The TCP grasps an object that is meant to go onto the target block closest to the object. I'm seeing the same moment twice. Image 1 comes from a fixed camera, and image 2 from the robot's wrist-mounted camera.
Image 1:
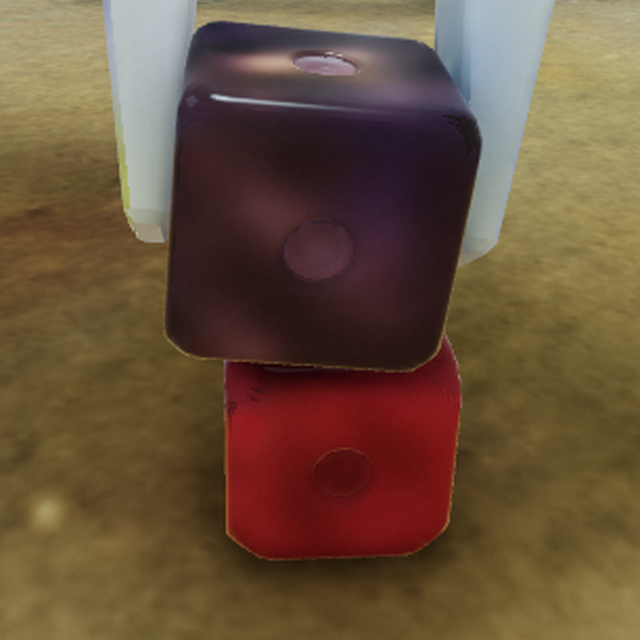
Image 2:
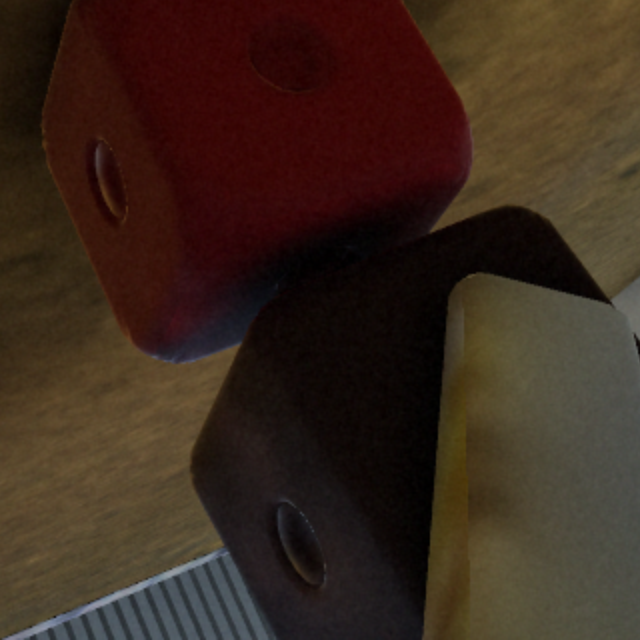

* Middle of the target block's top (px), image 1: [334, 314]
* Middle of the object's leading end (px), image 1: [294, 300]
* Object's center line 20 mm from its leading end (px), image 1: [311, 174]
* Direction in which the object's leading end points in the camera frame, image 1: [-0.11, 0.90, 0.43]
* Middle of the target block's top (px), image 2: [316, 272]
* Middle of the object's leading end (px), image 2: [349, 325]
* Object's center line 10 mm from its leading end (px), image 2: [399, 403]
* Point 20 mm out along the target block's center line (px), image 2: [407, 448]
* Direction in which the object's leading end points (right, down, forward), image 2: [-0.53, -0.73, 0.43]
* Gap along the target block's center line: 4.6 mm
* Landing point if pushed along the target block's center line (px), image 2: [330, 288]
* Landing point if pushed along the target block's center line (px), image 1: [294, 328]
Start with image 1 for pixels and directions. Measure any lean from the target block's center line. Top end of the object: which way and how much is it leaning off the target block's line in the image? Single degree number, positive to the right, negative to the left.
5°
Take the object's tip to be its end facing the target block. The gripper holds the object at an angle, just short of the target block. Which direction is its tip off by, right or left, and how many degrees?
Left, 5 degrees
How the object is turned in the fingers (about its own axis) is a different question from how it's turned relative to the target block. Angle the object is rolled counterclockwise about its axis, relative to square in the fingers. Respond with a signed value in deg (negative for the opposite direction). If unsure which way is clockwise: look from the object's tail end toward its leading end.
+1
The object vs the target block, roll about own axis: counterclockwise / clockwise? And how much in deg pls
1° clockwise
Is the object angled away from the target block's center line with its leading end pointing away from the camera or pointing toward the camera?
Away
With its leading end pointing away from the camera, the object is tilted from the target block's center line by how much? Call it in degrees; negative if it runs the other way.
+3
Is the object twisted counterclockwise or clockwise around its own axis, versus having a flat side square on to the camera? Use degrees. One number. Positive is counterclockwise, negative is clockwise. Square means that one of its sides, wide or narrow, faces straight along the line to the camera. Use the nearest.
+6
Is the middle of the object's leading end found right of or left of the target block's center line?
Left
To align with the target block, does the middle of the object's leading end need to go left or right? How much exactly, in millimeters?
5.9 mm right
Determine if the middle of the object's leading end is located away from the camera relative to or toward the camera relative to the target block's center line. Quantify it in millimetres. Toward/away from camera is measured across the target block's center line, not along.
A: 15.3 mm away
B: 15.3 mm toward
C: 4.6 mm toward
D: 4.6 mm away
C
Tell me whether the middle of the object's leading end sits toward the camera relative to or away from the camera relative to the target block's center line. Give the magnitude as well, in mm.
4.6 mm toward
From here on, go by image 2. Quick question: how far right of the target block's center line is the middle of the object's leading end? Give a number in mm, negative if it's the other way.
+0.5
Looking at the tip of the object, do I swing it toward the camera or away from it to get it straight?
Toward
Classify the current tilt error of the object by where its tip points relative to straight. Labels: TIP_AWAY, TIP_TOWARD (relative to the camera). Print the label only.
TIP_AWAY
